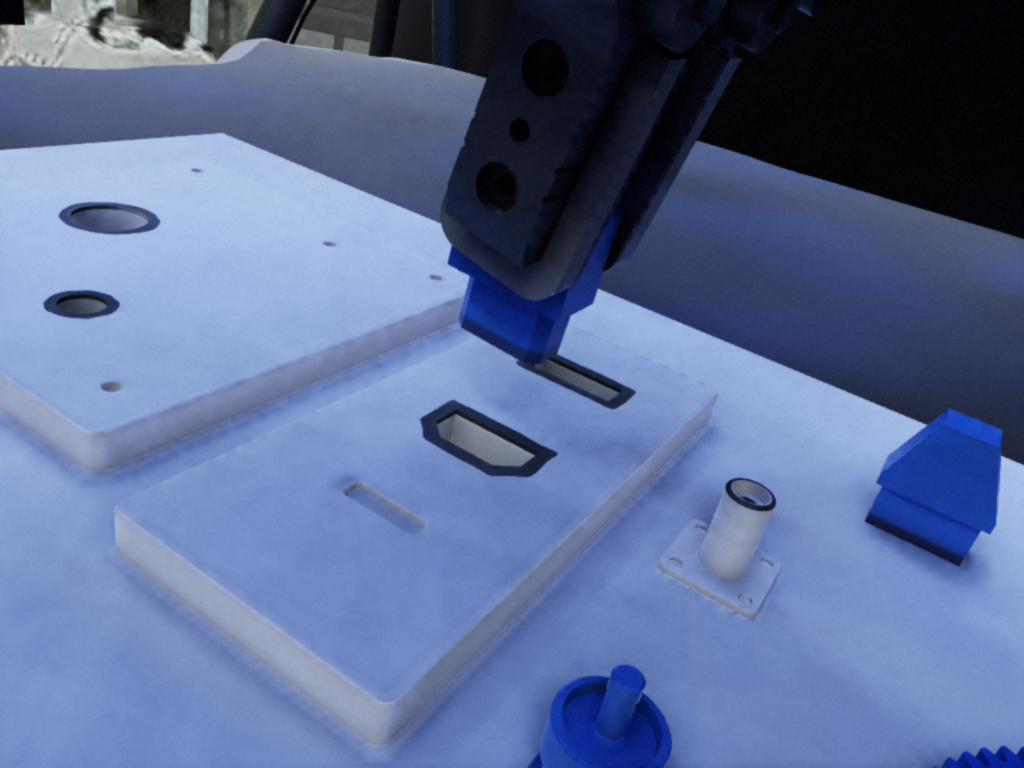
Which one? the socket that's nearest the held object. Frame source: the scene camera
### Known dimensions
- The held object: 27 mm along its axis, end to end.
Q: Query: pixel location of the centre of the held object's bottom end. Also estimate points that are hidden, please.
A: (504, 338)
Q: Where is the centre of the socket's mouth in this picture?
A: (481, 439)
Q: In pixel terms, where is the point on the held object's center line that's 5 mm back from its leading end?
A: (512, 312)
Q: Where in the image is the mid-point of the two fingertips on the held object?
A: (550, 212)
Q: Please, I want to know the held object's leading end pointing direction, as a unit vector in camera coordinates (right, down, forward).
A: [-0.26, 0.82, 0.51]
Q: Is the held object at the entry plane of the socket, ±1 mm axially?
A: No
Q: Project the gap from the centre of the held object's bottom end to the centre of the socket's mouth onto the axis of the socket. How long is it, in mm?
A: 20.2 mm
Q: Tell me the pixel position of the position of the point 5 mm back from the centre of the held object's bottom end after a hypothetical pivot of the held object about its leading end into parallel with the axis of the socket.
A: (510, 311)
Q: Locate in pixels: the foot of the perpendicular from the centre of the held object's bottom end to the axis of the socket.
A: (504, 339)
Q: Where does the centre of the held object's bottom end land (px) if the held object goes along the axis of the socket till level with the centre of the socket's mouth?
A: (482, 438)
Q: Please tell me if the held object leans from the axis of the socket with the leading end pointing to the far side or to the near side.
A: Far side
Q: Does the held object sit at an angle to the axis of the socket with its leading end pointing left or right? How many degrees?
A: 4° left
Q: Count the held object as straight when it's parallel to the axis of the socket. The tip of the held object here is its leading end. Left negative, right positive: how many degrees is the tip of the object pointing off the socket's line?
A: -4°
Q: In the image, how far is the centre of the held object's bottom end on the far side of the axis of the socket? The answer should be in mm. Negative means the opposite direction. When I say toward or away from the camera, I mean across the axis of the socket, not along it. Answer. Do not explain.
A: 0.3
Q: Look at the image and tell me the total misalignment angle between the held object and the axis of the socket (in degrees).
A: 5
